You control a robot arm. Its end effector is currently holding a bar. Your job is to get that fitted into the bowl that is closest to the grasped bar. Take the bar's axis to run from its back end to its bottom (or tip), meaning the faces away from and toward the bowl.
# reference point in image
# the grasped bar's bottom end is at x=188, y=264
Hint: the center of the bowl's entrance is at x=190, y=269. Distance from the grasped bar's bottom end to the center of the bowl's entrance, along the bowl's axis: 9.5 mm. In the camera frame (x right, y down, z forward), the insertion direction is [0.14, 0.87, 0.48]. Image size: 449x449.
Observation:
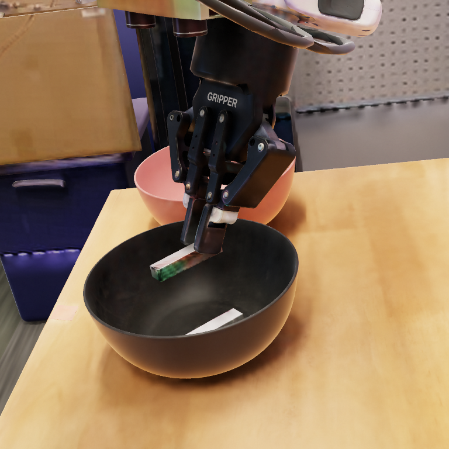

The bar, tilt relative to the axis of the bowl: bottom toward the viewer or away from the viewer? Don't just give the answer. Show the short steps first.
Bottom at x=188, y=264
10 mm back along its center line: x=185, y=252
If it were straight, that would be at x=186, y=253
The difference has a component of 0.2 px away from the viewer
At about 0.66 px/mm, that's 0.2 / 0.66 = 0.3 mm
Its back end leans asin(0.3 / 10) = 2° that way, so its bottom points toward the viewer
Final answer: toward
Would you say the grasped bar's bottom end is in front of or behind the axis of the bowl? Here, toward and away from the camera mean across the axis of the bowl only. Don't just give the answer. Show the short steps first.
Bottom at x=188, y=264, bowl at x=190, y=269
Gap along the axis ≈ 9.5 mm
Pushed straight in, it lands at x=190, y=274
Its miss has a component of 4.8 px toward the viewer
Scale that way ≈ 0.67 px/mm
Offset = 4.8 / 0.67 = 7.2 mm
Final answer: in front
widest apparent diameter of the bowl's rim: 213 px
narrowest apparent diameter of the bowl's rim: 113 px
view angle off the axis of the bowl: 58 deg
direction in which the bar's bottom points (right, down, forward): [0.15, 0.88, 0.44]
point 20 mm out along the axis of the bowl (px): x=186, y=247
